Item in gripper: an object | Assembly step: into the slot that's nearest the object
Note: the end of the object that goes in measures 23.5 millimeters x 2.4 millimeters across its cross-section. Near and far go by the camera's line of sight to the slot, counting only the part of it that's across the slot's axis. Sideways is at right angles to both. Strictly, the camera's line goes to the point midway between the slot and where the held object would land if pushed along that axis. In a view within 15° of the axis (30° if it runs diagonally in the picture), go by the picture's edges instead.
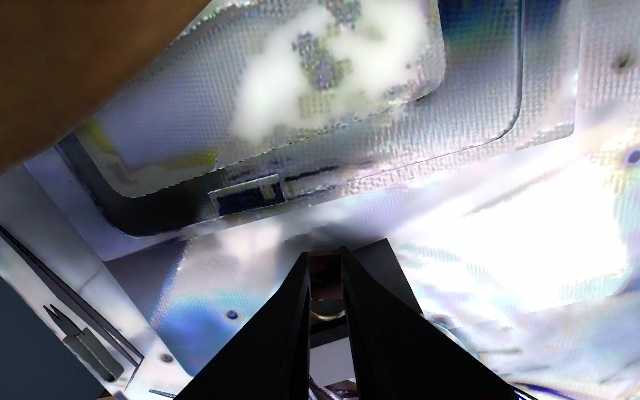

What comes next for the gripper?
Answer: Swing the object's rear end 16° to the left and 15° away from the viewer, pivoting on its leading end. Then guide it straight in.

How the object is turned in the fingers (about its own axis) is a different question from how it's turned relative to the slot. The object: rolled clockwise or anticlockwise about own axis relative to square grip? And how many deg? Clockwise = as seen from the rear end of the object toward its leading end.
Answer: anticlockwise, 1°

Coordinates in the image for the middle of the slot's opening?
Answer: [331, 323]

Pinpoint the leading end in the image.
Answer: [329, 319]

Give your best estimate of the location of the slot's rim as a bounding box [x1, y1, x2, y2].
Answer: [308, 312, 354, 334]

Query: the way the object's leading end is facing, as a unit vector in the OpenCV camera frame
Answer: [0.07, 0.88, 0.47]

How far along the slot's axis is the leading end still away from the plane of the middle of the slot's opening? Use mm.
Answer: 3 mm

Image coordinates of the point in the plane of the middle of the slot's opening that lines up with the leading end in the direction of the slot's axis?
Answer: [331, 323]

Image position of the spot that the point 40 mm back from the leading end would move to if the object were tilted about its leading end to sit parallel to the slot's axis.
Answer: [295, 263]

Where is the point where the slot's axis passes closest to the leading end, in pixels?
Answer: [329, 319]
